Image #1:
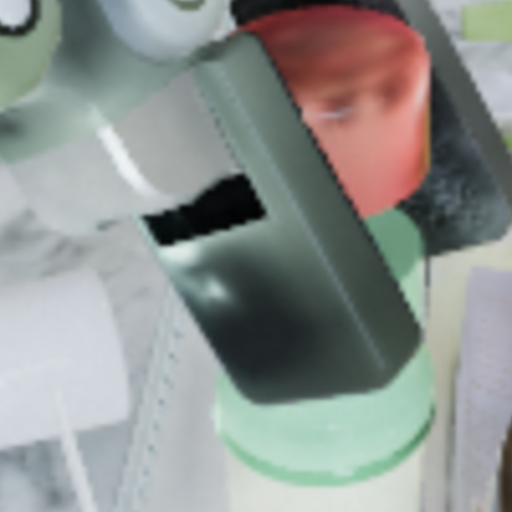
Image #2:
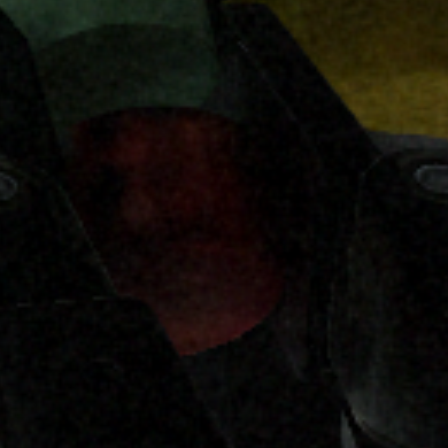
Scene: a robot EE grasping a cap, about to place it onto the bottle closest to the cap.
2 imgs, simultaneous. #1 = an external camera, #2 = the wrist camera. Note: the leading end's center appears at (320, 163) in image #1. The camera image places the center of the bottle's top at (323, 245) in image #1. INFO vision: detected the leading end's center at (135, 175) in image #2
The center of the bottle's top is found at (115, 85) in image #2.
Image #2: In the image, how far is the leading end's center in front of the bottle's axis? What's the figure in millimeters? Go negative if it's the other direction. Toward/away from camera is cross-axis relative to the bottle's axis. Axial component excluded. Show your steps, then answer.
Image #2: leading end at (135, 175), bottle at (115, 85)
Image #1: leading end at (320, 163), bottle at (323, 245)
Let g be the gap along the axis, d the offset away from image #2's camera, and s the offset to the right in image #2
s ≈ 0.2 mm
In image #2 it looks 8.7 mm out along the axis: 0.85 g + 0.53 d = 8.7
In image #1 it looks 0.0 mm across the axis (right is positive): 0.95 d + 0.3 s = 0.0
Solving: g = 10.3 mm, d = -0.1 mm
Final answer: 0.1
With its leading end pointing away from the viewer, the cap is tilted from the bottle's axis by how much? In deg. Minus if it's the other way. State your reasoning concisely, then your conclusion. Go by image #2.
Leading end at (135, 175)
10 mm back along its center line: (156, 269)
If it were straight, that would be at (155, 271)
The difference has a component of 2.1 px toward the viewer
At about 5.03 px/mm, that's 2.1 / 5.03 = 0.4 mm
Its back end leans asin(0.4 / 10) = 2° that way, so its leading end points away from the viewer
Final answer: 2
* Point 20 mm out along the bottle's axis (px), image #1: (318, 84)
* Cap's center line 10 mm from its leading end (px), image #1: (314, 79)
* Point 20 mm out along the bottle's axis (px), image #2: (152, 268)
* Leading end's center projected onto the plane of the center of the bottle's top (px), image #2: (117, 84)
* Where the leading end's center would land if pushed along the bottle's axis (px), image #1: (323, 244)
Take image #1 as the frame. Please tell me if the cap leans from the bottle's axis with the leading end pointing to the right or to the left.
Right
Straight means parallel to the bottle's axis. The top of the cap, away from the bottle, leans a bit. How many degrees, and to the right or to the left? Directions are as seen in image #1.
2° to the left
